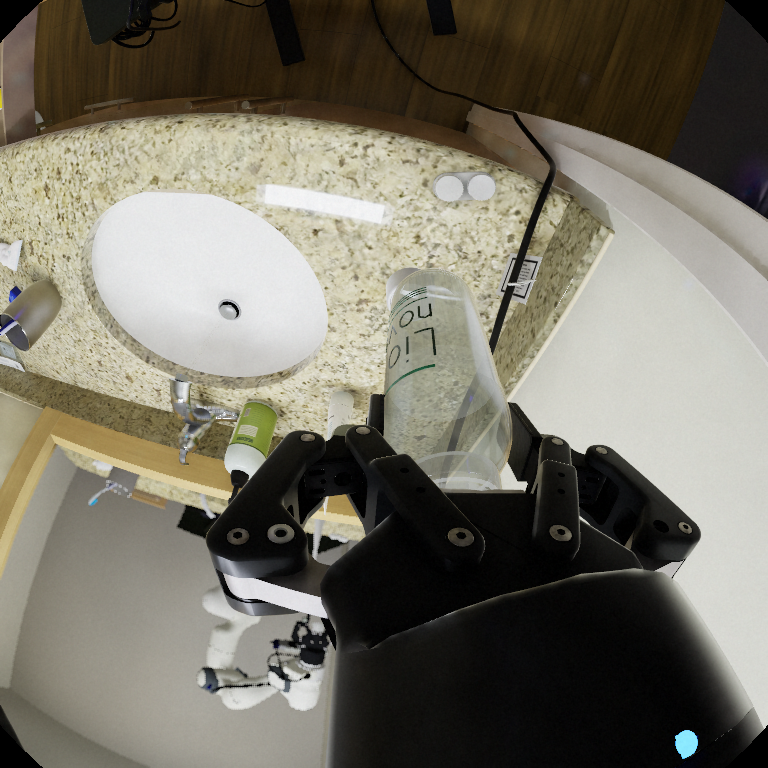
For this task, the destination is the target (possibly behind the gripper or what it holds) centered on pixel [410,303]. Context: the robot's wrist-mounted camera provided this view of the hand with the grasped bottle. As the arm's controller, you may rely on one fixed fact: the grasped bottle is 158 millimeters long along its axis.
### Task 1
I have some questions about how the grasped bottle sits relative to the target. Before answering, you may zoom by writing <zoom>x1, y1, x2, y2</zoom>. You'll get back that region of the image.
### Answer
<zoom>360, 240, 570, 450</zoom>
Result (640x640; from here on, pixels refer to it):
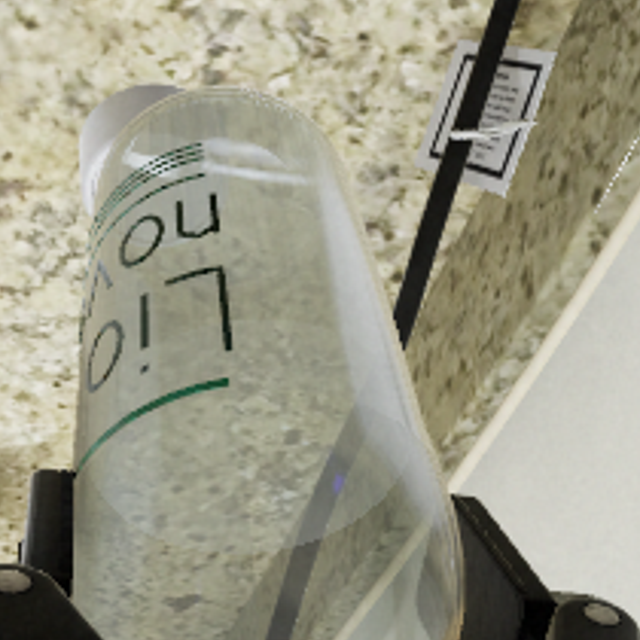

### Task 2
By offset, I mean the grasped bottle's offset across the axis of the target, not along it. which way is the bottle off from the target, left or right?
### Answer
right

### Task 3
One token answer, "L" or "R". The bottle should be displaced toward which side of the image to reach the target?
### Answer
L

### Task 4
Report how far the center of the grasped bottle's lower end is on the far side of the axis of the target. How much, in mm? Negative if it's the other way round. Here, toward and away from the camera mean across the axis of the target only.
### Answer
-3.3

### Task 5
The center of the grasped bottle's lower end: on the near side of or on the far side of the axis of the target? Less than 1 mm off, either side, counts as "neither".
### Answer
near side

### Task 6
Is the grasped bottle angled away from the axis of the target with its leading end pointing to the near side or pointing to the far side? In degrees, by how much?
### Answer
1.6° to the far side

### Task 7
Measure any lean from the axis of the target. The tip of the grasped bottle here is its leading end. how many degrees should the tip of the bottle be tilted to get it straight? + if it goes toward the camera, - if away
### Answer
+1.6°

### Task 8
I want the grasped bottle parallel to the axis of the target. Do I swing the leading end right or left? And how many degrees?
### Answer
0.8° right

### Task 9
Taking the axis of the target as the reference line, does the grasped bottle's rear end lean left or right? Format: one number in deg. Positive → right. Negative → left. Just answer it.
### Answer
0.8
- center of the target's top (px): (155, 193)
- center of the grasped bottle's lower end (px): (221, 192)
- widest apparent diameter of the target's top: 144 px
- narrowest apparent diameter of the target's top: 117 px
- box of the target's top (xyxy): [84, 132, 226, 249]
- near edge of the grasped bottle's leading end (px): (217, 82)
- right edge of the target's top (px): (227, 189)
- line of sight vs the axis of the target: 33.5°
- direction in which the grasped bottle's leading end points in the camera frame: [0.04, -0.71, 0.71]
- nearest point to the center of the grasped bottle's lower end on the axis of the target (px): (155, 207)
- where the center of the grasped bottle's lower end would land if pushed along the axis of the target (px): (220, 178)
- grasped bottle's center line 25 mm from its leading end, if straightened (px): (227, 259)
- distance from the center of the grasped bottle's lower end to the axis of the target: 15.3 mm
